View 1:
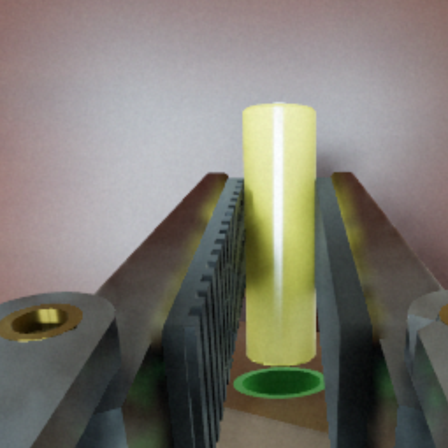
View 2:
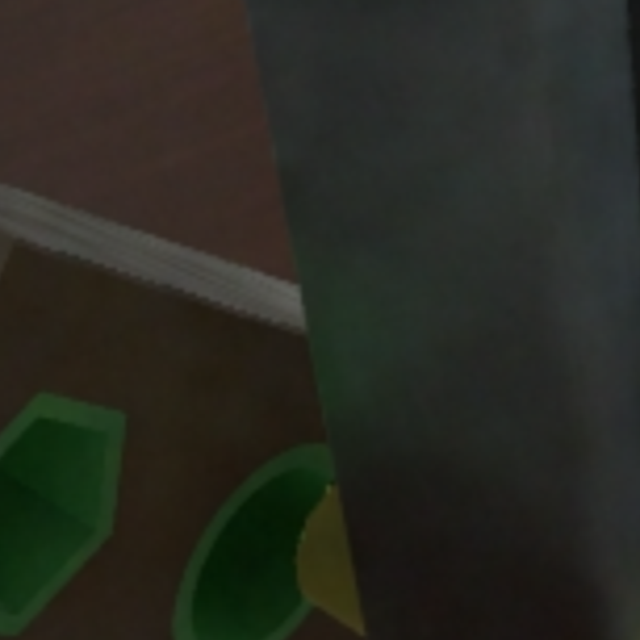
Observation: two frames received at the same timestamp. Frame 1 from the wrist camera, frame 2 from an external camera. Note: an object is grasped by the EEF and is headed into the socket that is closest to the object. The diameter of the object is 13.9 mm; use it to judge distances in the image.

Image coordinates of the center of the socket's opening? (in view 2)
[266, 562]

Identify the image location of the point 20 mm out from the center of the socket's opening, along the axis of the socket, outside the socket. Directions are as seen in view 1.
[279, 292]

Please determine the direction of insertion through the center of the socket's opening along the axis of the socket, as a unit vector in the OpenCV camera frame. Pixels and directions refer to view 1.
[0.02, 0.98, 0.18]

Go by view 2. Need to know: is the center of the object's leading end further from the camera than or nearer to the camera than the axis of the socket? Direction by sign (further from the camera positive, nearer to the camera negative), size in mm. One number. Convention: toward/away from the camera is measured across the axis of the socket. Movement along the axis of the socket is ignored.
-6.8

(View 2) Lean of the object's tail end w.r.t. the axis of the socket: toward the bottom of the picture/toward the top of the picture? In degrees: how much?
down, 1°

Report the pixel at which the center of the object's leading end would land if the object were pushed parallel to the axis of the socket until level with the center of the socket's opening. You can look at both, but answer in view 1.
[282, 395]

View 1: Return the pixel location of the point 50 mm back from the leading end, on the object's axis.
[279, 108]

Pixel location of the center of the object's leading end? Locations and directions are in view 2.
[340, 512]

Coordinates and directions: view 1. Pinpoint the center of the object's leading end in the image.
[281, 363]

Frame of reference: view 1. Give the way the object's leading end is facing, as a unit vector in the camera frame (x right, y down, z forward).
[0.00, 0.98, 0.17]

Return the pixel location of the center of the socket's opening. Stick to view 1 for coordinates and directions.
[281, 381]

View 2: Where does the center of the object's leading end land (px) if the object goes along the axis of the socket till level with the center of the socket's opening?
[271, 472]

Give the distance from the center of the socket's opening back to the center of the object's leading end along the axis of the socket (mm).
6.9 mm

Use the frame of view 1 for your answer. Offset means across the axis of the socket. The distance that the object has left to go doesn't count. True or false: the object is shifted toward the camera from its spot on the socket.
True

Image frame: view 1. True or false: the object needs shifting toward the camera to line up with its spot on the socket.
False
